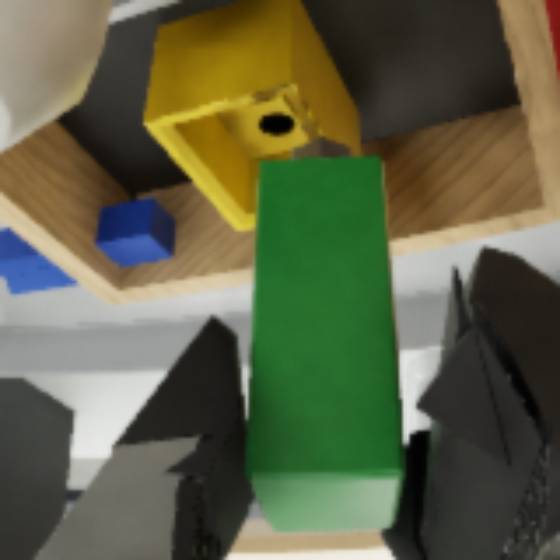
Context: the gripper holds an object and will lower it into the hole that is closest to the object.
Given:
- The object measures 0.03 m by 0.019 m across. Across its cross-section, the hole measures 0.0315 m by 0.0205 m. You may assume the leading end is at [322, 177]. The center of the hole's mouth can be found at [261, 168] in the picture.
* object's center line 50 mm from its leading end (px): [328, 465]
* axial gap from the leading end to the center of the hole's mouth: 5.0 mm
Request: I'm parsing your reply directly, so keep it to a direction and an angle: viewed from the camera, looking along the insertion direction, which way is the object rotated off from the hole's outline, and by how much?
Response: clockwise 17.3°
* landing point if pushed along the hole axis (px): [322, 153]
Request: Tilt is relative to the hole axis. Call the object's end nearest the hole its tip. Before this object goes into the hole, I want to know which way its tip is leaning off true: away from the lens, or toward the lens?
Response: Away from the lens
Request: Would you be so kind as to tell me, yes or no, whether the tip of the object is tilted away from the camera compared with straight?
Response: Yes
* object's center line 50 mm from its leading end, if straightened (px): [330, 471]
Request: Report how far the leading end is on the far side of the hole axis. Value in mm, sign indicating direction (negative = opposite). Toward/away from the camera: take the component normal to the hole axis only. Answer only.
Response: -4.3
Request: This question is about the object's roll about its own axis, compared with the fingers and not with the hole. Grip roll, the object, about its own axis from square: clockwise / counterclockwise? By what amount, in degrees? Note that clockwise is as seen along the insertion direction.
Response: counterclockwise, 1.6°
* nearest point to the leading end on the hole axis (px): [260, 191]
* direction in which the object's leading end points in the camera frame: [0.01, -0.72, 0.69]
